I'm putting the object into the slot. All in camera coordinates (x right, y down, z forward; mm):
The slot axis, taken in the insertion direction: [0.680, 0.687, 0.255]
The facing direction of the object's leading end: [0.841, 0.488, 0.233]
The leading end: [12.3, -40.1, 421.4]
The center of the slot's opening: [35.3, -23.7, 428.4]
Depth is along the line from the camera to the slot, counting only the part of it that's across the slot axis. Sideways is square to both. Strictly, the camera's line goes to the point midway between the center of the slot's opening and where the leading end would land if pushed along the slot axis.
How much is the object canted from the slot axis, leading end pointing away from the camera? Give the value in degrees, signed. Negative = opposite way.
1

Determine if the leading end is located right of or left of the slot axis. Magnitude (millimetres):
left, 4.8 mm

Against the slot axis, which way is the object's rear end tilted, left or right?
left
